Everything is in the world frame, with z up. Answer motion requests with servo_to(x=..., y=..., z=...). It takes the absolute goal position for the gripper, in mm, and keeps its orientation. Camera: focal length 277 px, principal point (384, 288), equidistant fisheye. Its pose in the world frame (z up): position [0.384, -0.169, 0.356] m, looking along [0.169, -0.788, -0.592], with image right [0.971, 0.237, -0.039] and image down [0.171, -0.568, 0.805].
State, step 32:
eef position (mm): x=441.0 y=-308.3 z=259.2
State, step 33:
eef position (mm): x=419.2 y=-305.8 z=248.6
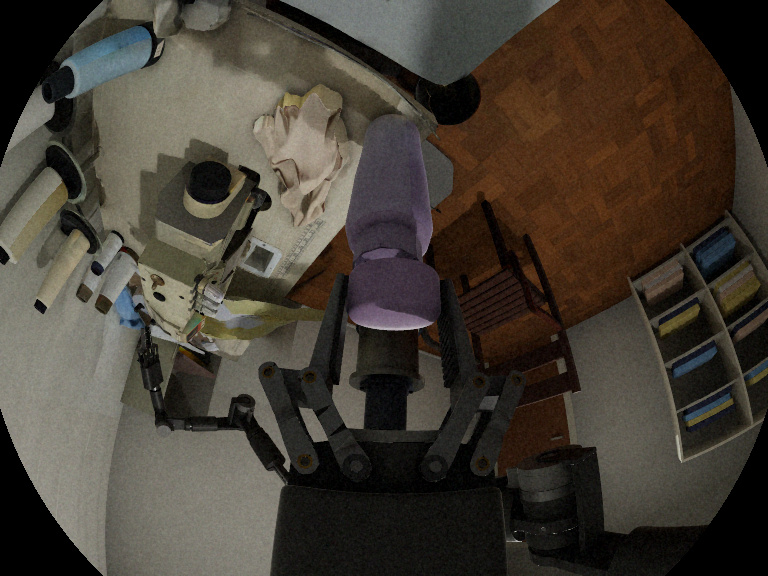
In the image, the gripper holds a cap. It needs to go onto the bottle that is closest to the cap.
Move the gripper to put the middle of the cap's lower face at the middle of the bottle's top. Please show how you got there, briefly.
Now at x=419.2 y=-305.8 z=248.6
Move by x=-1.4 y=-13.6 z=-16.0
x: 419.2 - 1.4 = 417.8
y: -305.8 - 13.6 = -319.4
z: 248.6 - 16.0 = 232.6
So: servo_to(x=417.8, y=-319.4, z=232.6)
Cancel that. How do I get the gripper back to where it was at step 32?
servo_to(x=441.0, y=-308.3, z=259.2)
